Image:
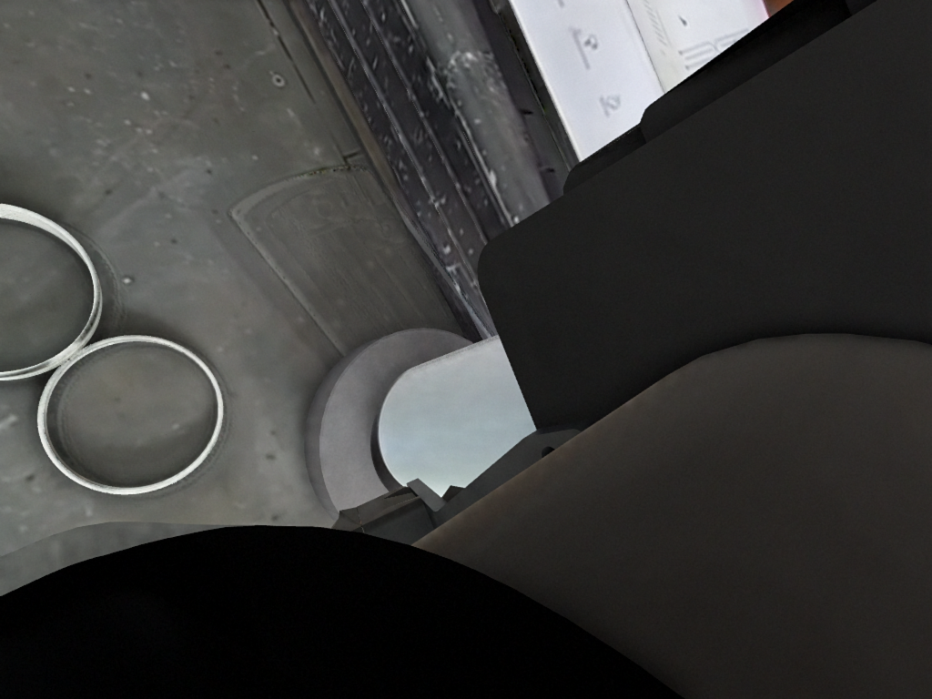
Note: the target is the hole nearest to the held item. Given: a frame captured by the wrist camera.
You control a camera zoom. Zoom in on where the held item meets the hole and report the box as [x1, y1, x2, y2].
[310, 280, 630, 600]
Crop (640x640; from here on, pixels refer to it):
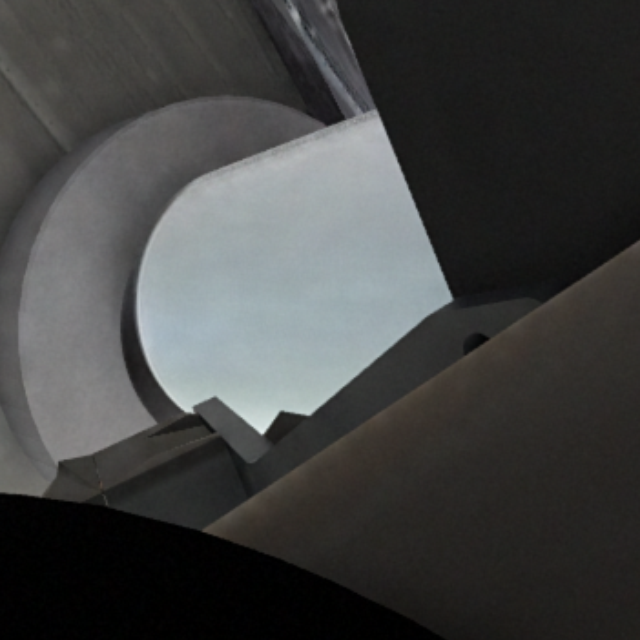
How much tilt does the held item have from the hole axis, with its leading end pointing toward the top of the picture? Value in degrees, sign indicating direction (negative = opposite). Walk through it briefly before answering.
Leading end at [253, 296]
50 mm back along its center line: [351, 281]
If it were straight, that would be at [350, 298]
The difference has a component of 17.8 px toward the top of the picture
At about 4.15 px/mm, that's 17.8 / 4.15 = 4.3 mm
Its back end leans asin(4.3 / 50) = 5° that way, so its leading end points toward the bottom of the picture
Answer: -5
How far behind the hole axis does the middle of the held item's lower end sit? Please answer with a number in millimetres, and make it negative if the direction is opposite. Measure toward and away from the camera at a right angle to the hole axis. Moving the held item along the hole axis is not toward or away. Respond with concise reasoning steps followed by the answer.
Leading end at [253, 296], hole at [243, 319]
Gap along the axis ≈ 7.9 mm
Pushed straight in, it lands at [240, 296]
Its miss has a component of 4.6 px toward the viewer
Scale that way ≈ 3.09 px/mm
Offset = 4.6 / 3.09 = 1.5 mm
Answer: -1.5
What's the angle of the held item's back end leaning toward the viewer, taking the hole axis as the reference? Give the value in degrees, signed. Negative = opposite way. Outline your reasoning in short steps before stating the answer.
Leading end at [253, 296]
50 mm back along its center line: [351, 281]
If it were straight, that would be at [350, 298]
The difference has a component of 0.5 px away from the viewer
At about 3.44 px/mm, that's 0.5 / 3.44 = 0.1 mm
Its back end leans asin(0.1 / 50) = 0° that way
Answer: 0
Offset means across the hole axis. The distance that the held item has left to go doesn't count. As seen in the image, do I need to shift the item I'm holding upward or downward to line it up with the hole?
downward
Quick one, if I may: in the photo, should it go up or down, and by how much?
Down, 6.4 mm
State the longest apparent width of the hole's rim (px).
267 px
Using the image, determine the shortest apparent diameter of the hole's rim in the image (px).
230 px
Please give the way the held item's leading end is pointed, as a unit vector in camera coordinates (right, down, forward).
[-0.52, 0.20, 0.83]
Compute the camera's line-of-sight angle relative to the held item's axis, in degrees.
29°
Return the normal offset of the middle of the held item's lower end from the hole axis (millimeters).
6.6 mm
